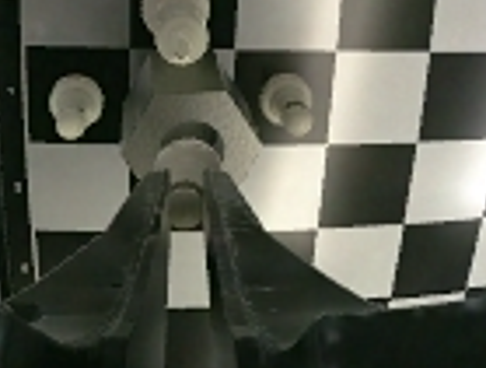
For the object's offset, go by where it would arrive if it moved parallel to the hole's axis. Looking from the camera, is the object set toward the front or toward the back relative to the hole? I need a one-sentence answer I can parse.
It is set toward the front.

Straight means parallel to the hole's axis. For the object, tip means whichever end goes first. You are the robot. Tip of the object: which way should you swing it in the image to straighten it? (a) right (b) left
b

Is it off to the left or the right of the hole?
left

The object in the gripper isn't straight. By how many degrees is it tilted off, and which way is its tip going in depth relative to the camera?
5°, tip away from the camera
